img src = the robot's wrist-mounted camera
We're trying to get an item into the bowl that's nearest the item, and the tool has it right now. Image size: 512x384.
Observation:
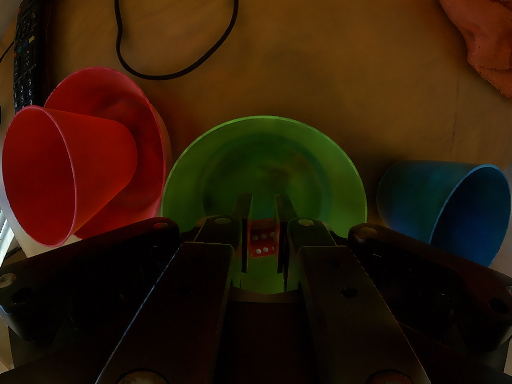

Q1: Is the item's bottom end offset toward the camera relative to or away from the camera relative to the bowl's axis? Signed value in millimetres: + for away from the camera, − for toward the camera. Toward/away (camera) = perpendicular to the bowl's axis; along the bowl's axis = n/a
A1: -1.4

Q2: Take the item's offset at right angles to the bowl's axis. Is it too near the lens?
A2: Yes

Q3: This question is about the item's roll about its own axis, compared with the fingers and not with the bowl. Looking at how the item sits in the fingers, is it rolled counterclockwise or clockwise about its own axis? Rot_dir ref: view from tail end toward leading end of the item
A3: counterclockwise

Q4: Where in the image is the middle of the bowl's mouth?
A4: (263, 228)

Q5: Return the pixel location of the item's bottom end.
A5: (264, 231)

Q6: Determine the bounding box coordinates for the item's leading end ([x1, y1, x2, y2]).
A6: [247, 216, 280, 245]

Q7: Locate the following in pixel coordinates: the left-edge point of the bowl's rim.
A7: (162, 226)

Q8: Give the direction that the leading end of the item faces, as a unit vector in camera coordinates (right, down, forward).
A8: [0.04, -0.25, 0.97]

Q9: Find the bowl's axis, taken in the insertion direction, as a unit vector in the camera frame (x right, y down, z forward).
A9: [0.03, -0.25, 0.97]

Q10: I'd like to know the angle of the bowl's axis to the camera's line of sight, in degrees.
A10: 23.6 deg

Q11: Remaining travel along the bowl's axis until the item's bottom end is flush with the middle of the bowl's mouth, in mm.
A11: 6.8 mm

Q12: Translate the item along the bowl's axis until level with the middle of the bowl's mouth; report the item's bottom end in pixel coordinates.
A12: (264, 226)

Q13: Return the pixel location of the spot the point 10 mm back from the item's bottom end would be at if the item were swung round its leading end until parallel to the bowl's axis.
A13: (264, 239)

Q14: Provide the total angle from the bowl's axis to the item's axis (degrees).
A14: 0.5 deg
